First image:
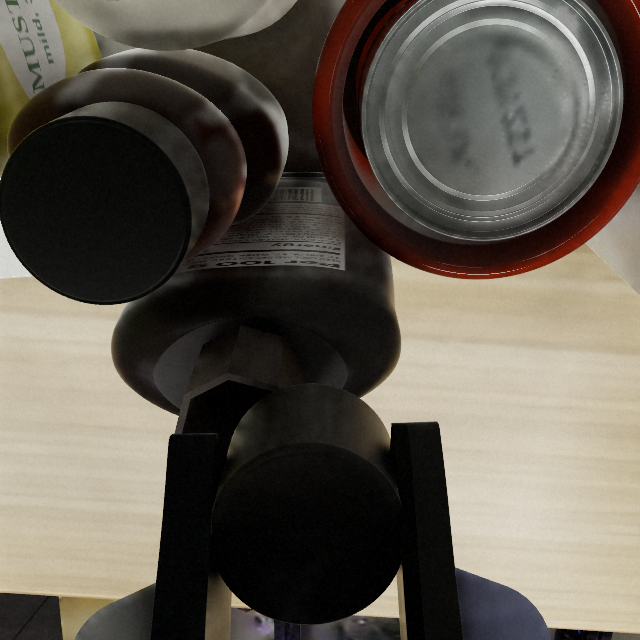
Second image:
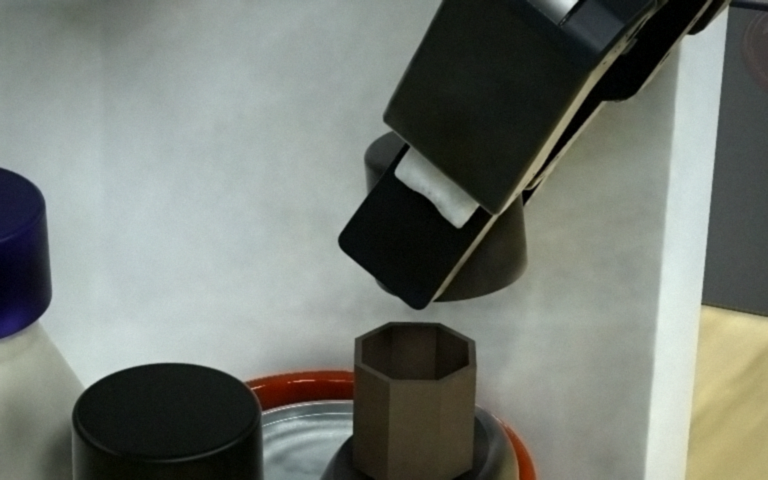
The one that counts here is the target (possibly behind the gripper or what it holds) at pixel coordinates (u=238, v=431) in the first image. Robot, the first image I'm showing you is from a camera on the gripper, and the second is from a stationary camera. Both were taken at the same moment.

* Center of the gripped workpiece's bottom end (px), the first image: (310, 463)
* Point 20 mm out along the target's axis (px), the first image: (224, 491)
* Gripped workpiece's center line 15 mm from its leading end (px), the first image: (309, 501)
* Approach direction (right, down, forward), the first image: [0.02, -0.38, 0.93]
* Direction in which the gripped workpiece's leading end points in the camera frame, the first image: [0.01, -0.23, 0.97]
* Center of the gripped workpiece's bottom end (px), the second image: (451, 270)
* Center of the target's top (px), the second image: (415, 351)
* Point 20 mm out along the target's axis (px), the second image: (417, 260)
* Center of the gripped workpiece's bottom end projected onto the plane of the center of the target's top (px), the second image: (449, 319)
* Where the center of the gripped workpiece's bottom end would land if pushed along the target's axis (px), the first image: (312, 431)

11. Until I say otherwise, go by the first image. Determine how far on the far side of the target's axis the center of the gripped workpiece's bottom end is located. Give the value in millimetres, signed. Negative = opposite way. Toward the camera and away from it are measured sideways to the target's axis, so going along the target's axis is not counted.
-2

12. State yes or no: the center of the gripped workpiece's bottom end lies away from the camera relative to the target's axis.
No

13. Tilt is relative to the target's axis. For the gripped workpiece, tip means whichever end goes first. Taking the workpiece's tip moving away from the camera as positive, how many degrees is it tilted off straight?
9°

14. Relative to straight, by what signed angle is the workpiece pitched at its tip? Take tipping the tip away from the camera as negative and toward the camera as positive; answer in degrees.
-9°

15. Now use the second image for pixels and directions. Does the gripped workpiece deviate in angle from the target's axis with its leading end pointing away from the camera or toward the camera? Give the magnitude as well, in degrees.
Toward, 5°

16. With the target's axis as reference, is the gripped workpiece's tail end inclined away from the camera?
Yes

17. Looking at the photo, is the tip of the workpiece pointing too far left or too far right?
It's pointing too far right.

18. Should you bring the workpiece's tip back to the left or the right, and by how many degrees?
The left, 8°
